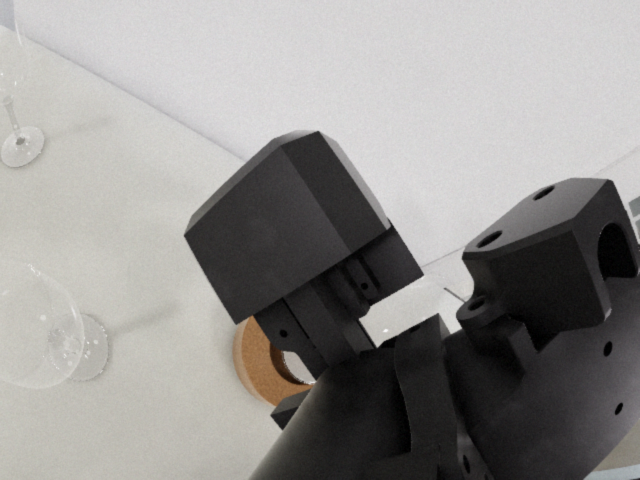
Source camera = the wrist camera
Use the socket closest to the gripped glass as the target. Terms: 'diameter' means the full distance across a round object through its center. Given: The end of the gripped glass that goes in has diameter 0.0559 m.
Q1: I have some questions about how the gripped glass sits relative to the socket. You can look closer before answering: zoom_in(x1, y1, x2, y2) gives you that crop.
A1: zoom_in(210, 200, 480, 470)
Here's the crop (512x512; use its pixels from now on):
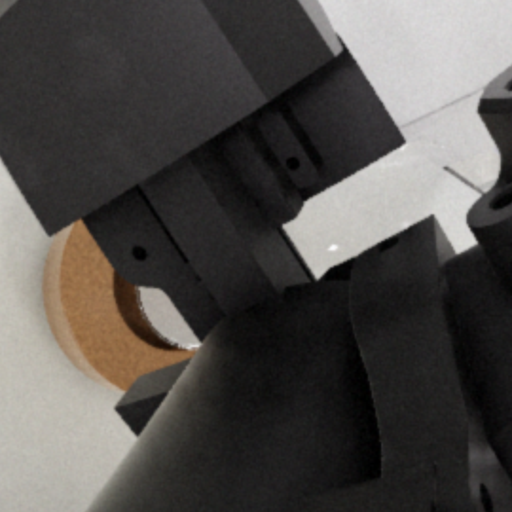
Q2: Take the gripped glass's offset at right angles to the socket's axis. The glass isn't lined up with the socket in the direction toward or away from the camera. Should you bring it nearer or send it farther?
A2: Nearer
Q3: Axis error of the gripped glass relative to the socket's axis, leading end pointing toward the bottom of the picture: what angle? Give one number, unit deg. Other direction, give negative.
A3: 0.4
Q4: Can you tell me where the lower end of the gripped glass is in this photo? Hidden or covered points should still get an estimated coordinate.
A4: [192, 288]
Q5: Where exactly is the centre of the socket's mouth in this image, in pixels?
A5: [176, 285]
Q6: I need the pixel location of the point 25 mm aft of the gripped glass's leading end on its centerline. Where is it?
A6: [220, 283]
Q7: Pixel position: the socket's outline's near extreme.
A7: [113, 295]
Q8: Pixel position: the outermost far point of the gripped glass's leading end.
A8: [243, 278]
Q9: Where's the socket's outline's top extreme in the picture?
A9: [164, 220]
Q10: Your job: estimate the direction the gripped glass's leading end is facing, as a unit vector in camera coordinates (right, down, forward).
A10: [-0.49, 0.40, 0.77]
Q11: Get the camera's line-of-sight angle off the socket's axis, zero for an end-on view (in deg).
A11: 27.1
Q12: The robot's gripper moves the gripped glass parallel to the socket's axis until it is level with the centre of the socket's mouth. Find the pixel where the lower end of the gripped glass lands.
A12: [191, 288]
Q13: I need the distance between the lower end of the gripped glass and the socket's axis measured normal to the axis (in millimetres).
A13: 7.8
